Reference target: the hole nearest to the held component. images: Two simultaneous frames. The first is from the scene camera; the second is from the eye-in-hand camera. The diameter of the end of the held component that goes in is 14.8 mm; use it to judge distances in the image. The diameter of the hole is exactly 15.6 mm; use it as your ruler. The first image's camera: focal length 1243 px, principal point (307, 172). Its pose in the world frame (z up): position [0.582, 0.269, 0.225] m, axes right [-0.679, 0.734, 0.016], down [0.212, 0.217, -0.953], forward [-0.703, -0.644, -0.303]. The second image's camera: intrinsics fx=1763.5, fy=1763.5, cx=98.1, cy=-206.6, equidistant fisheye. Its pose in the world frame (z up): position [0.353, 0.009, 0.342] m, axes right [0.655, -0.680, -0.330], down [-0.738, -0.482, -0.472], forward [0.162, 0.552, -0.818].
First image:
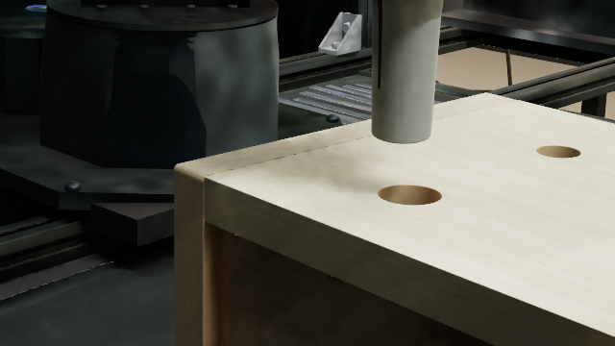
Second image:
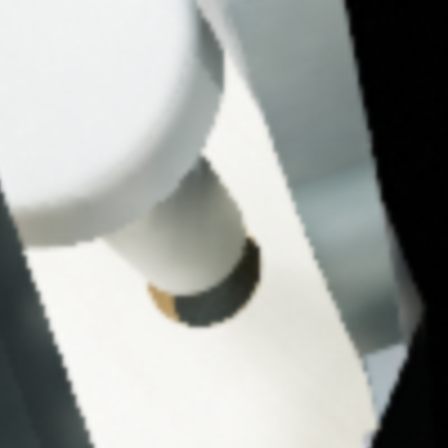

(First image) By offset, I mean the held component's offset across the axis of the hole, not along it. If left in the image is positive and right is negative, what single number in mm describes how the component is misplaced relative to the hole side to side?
+2.7 mm
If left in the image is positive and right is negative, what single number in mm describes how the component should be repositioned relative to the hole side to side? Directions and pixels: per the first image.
-2.7 mm
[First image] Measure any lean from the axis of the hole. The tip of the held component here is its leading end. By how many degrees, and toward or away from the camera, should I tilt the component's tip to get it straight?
5 degrees, toward the camera.
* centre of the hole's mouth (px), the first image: (409, 194)
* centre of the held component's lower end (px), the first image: (401, 133)
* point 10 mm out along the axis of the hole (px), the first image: (411, 155)
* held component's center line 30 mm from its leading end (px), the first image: (406, 12)
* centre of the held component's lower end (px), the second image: (189, 239)
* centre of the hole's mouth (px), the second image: (202, 268)
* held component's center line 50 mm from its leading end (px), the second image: (42, 67)
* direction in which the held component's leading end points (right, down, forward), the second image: [0.33, 0.54, 0.77]
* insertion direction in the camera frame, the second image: [0.33, 0.47, 0.82]
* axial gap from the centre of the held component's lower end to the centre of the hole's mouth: 15.4 mm
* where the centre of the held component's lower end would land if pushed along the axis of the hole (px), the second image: (223, 268)
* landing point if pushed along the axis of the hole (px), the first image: (398, 194)
